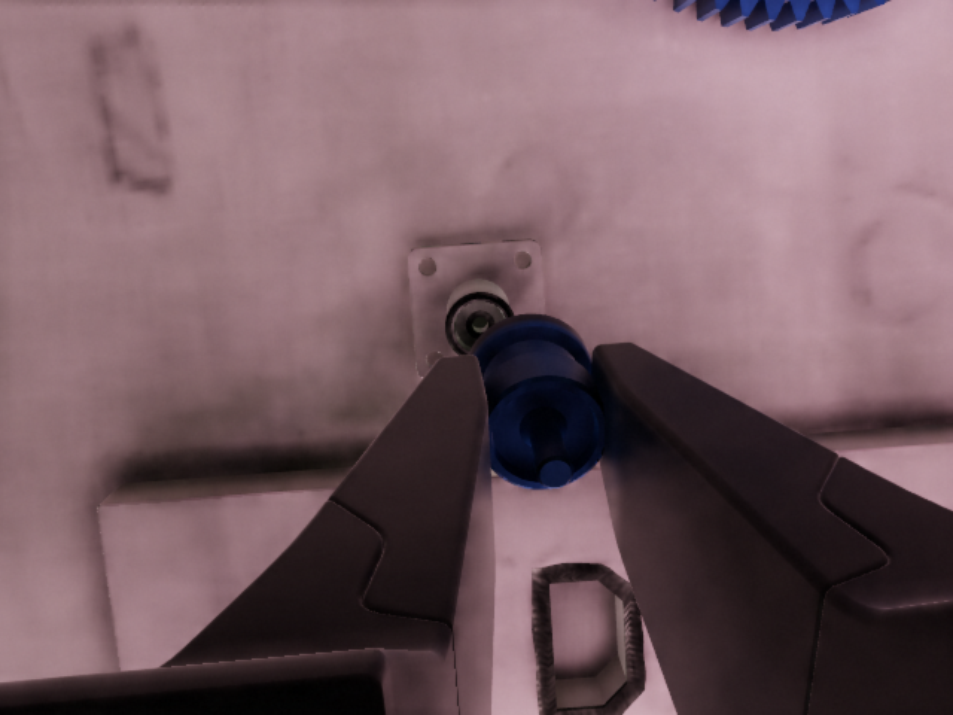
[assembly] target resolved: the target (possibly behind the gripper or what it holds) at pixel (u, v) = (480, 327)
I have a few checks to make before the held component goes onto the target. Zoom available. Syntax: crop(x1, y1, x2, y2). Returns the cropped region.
crop(330, 270, 640, 580)
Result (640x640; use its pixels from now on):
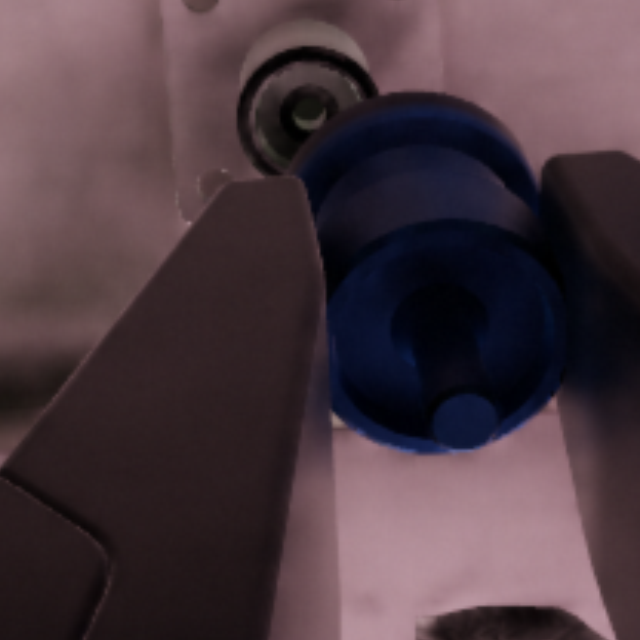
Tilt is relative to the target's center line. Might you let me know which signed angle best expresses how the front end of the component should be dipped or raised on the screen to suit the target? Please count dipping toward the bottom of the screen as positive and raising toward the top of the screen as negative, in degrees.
+15°
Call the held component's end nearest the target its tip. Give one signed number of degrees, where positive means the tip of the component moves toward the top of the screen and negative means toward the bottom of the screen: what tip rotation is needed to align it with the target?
-15
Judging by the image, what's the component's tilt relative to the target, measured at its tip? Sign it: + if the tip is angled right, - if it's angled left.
-3°
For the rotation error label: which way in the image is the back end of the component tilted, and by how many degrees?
Right, 3°
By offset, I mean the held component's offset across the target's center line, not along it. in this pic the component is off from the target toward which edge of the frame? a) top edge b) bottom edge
b
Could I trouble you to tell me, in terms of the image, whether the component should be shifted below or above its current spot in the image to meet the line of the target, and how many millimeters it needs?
Above, 4.0 mm
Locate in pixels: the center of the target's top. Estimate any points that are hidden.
(310, 120)
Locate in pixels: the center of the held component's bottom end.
(407, 207)
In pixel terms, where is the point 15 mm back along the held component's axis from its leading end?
(443, 343)
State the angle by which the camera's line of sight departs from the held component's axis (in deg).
27
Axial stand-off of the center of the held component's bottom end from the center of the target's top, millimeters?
Unclear when looking along the axis: probably 0 to 12 mm. A look from the side would help.
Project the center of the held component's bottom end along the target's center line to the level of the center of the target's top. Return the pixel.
(401, 189)
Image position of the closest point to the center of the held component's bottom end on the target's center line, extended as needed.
(312, 135)
